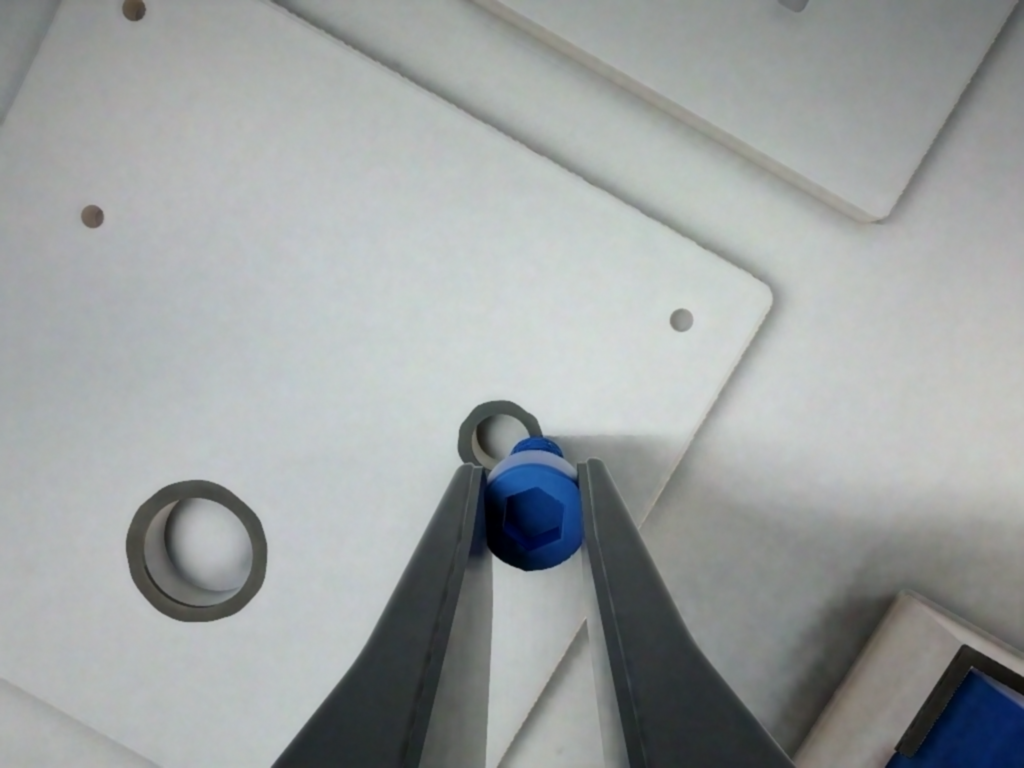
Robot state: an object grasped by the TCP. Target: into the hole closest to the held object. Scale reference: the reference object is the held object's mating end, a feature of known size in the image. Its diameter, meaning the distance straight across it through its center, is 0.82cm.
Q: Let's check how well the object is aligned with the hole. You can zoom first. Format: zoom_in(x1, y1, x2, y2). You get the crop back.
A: zoom_in(440, 270, 680, 510)
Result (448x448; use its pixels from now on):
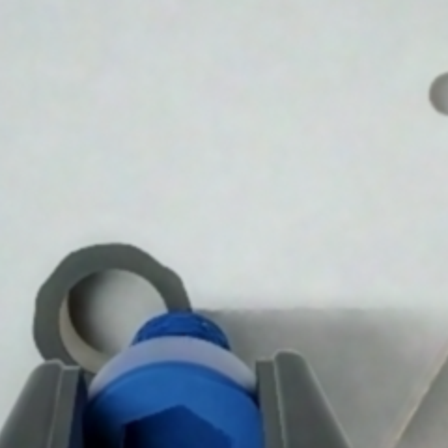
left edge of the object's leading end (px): (126, 360)
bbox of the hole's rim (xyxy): [57, 269, 169, 379]
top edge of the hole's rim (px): (113, 268)
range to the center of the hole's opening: 13.2 cm
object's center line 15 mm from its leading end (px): (177, 409)
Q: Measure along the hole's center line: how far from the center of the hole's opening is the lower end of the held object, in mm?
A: Hard to tell from nearly end-on: about 0 to 8 mm. A look from the side would settle it.
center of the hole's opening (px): (113, 324)
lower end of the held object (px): (179, 360)
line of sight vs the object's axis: 13°
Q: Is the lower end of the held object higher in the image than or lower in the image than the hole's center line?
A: lower
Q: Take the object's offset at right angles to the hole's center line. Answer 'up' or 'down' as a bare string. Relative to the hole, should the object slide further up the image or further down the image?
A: up
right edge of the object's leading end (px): (233, 361)
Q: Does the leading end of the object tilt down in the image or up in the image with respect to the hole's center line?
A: up
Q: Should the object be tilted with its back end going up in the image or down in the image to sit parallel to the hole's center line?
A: up
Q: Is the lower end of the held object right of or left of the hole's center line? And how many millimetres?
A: 5.3 mm right
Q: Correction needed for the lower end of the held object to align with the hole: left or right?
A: left
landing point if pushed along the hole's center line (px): (180, 358)
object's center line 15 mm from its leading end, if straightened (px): (176, 401)
